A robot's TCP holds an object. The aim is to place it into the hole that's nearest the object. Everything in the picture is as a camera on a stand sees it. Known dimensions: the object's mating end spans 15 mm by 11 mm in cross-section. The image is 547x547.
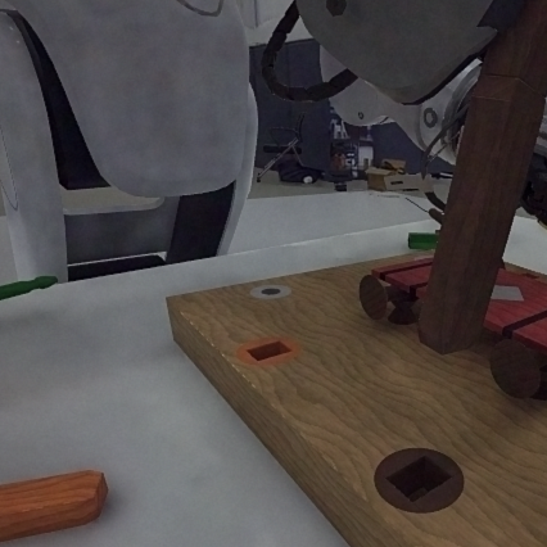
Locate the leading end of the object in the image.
(445, 345)

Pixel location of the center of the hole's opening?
(419, 477)

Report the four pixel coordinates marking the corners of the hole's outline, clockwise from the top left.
(387, 478), (425, 456), (450, 477), (412, 501)

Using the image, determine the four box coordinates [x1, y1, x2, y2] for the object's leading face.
[416, 335, 472, 357]

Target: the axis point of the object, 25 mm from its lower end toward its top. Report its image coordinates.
(467, 259)

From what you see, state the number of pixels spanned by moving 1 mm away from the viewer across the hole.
2.3

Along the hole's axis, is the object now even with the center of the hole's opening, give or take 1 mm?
No

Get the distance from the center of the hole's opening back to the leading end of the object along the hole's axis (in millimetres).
44 mm

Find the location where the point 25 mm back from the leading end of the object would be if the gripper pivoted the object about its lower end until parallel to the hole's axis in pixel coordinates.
(453, 258)

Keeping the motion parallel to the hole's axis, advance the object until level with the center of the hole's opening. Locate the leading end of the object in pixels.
(434, 467)

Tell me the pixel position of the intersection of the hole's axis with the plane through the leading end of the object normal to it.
(428, 352)

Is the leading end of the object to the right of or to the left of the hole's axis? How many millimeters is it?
Right, 4 mm

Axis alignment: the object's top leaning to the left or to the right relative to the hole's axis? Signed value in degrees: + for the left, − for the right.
-9

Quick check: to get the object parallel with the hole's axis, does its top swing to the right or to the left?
Left

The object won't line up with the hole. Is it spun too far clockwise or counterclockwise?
It's spun 4° too far counterclockwise.

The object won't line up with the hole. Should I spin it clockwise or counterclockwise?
Spin it 4° clockwise.

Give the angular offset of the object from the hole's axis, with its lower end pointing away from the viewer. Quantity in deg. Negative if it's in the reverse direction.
-4

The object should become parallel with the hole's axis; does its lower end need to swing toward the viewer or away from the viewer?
Away

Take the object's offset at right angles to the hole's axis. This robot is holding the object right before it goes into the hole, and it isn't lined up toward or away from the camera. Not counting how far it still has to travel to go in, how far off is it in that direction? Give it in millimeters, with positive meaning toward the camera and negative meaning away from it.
-5 mm
